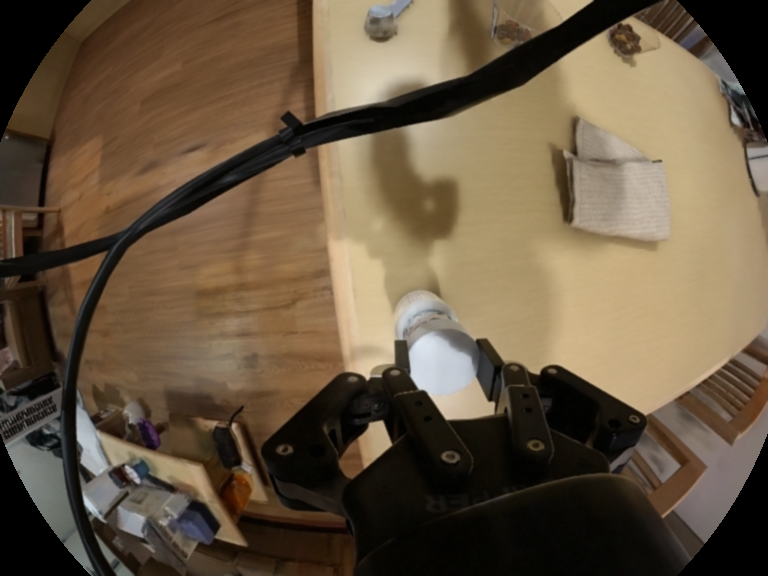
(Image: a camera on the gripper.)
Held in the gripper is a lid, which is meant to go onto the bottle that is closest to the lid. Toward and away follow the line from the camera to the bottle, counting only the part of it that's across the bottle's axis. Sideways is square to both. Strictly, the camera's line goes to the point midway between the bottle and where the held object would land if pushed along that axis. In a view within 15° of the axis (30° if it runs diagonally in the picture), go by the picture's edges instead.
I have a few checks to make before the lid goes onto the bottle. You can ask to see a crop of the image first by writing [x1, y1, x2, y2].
[390, 300, 490, 400]
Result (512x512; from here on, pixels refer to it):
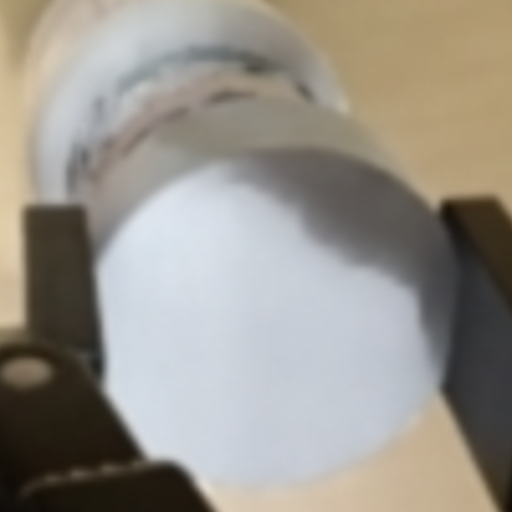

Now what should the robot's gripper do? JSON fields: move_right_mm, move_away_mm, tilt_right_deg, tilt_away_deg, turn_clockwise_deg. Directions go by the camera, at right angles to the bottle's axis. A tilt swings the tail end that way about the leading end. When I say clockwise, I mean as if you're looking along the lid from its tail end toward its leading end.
{"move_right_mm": -0.2, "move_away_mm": -0.1, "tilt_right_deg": 4, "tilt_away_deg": -4, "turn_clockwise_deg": 0}
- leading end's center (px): (255, 266)
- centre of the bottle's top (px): (236, 231)
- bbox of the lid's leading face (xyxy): [74, 94, 430, 420]
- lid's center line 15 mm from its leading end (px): (273, 323)
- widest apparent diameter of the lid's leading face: 361 px
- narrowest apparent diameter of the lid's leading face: 318 px
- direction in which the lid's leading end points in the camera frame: [0.05, -0.22, 0.98]
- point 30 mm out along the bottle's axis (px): (278, 315)
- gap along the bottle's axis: 14 mm
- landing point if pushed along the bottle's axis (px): (237, 231)
